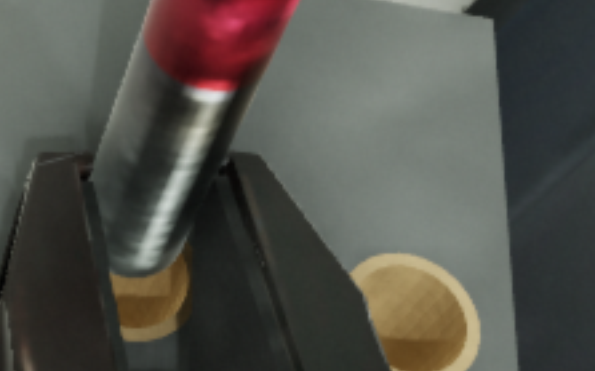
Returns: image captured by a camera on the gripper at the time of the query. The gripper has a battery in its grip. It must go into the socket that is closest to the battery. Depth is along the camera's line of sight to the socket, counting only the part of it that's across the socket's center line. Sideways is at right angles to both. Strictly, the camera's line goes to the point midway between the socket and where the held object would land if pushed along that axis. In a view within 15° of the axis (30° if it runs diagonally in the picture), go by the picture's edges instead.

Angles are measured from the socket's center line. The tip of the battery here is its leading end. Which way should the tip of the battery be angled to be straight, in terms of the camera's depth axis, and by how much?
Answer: Away from the camera, 4°
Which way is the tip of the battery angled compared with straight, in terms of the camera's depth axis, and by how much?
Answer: Toward the camera, 4°
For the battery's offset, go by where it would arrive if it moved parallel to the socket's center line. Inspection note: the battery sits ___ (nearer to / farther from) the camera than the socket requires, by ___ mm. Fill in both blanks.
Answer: Farther from, 1.6 mm
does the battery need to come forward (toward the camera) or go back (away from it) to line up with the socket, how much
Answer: forward, 1.6 mm
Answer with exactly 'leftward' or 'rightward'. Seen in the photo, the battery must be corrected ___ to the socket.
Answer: rightward
